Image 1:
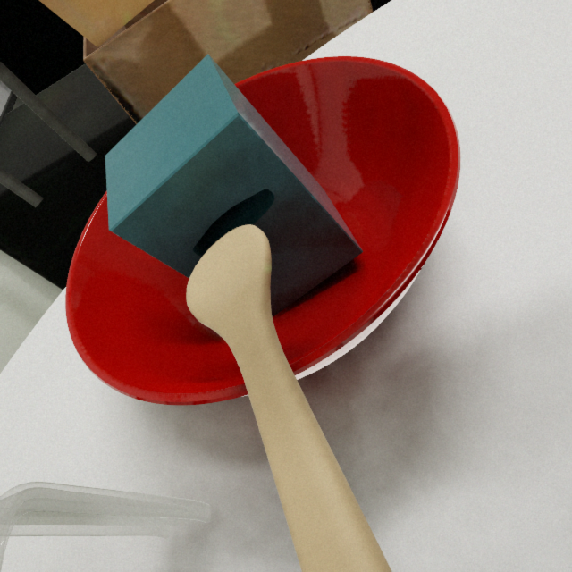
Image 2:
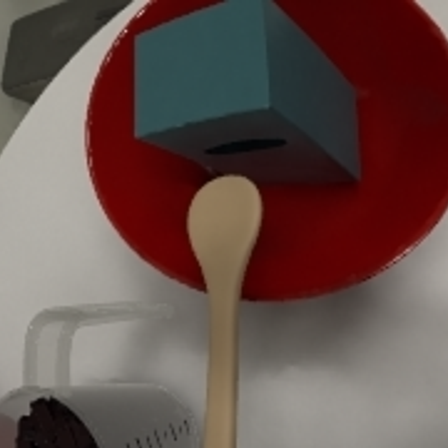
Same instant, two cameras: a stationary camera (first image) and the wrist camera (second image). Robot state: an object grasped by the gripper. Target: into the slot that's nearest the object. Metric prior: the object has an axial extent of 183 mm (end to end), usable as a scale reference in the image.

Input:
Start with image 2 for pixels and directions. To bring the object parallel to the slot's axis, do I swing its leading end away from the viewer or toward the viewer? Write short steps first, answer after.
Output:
If it were straight, the object would be seen about 74° from end-on
It's seen about 61° from end-on
Its tail end leans 74 - 61 = 13° toward the viewer, so its leading end points away from the viewer
Answer: toward
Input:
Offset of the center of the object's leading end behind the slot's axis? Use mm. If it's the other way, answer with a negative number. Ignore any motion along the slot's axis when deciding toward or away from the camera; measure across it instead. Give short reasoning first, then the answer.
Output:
Image 2: leading end at (222, 178), slot at (243, 146)
Image 1: leading end at (216, 246), slot at (232, 224)
Let g be the gap along the axis, d the offset away from image 2's camera, and s the offset to the right in image 2
s ≈ -7.6 mm
In image 2 it looks 12.2 mm out along the axis: 0.94 g + 0.35 d + 0.01 s = 12.2
In image 1 it looks 4.7 mm out along the axis: 0.64 g + 0.76 d + 0.1 s = 4.7
Solving: g = 15.1 mm, d = -5.6 mm
Answer: -5.6
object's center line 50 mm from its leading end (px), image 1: (259, 354)
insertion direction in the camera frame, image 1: [-0.30, -0.70, 0.65]
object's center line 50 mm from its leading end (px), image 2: (224, 312)
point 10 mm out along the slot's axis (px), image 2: (244, 171)
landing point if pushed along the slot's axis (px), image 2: (222, 140)
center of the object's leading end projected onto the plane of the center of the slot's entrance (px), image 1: (207, 216)
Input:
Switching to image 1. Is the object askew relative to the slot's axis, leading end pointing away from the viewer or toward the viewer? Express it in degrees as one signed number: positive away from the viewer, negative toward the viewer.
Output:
12
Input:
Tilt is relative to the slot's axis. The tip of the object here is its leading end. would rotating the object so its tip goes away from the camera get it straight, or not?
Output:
no
